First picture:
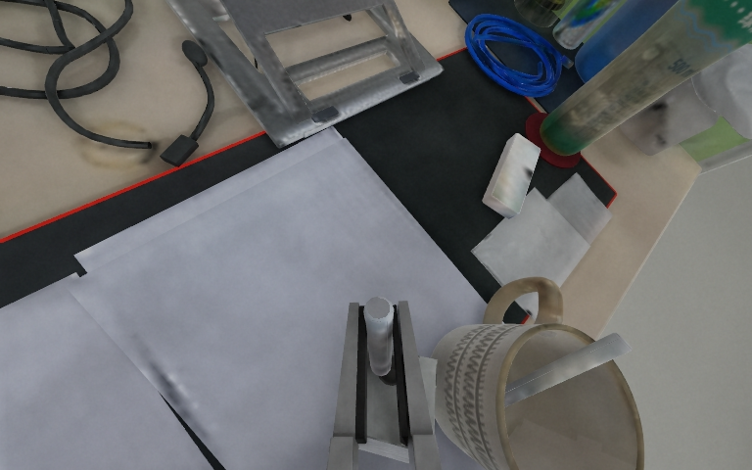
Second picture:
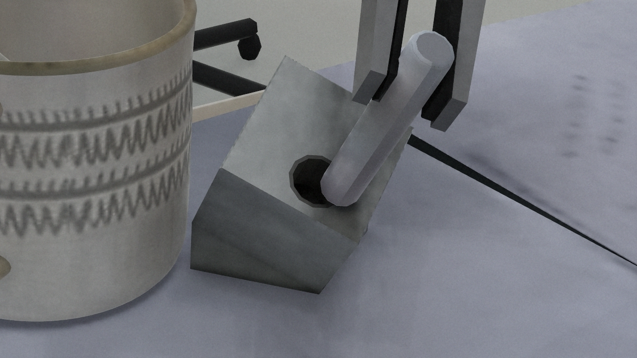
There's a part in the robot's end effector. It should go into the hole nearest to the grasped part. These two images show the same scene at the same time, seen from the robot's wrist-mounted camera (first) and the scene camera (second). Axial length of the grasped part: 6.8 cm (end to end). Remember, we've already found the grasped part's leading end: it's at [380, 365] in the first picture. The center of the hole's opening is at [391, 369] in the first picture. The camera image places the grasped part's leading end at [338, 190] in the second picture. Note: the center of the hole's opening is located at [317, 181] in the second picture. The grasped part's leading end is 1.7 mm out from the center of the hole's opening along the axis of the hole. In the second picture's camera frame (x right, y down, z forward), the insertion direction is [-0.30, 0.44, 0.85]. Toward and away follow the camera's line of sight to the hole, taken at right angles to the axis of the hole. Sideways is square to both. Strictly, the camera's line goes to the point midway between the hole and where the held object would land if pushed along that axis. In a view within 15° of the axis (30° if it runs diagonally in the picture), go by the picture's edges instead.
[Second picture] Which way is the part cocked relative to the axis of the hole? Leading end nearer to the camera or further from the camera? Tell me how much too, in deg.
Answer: Nearer, 5°
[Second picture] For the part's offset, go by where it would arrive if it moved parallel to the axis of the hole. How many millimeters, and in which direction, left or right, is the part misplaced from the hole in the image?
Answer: 6.3 mm, right
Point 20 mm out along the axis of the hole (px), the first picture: [392, 354]
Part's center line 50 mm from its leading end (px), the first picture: [379, 327]
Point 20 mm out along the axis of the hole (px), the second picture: [339, 148]
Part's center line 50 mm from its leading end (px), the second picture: [405, 89]
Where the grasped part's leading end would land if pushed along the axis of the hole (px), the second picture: [336, 192]
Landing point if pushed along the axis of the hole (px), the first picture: [380, 366]
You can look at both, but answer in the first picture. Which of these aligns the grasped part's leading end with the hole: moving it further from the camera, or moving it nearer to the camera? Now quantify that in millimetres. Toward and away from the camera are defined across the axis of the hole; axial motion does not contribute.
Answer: Nearer, 1.3 mm
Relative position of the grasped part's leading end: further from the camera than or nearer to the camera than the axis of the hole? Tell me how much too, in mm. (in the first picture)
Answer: Further, 1.3 mm
